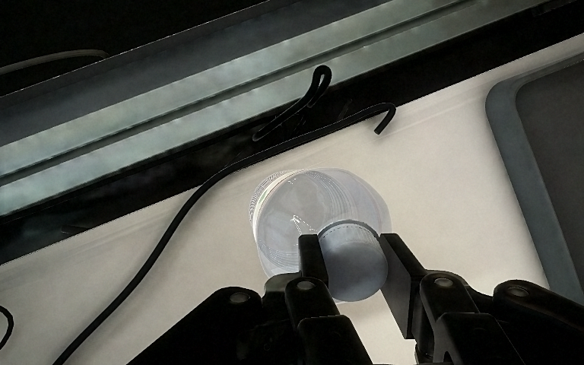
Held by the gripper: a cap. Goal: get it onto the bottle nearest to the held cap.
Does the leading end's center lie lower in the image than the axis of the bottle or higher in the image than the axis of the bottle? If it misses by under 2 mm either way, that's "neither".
neither
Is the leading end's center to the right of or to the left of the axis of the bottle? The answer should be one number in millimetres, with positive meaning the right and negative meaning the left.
0
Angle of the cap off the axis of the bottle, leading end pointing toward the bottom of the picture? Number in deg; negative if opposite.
-20
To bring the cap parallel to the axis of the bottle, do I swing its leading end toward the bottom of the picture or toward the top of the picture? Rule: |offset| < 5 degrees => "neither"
down
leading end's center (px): [345, 250]
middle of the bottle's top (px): [342, 248]
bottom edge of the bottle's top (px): [342, 277]
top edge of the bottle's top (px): [342, 218]
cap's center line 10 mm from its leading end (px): [350, 263]
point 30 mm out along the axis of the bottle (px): [363, 263]
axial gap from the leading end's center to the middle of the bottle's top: 6 mm
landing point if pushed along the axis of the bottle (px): [342, 247]
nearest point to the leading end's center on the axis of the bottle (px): [345, 250]
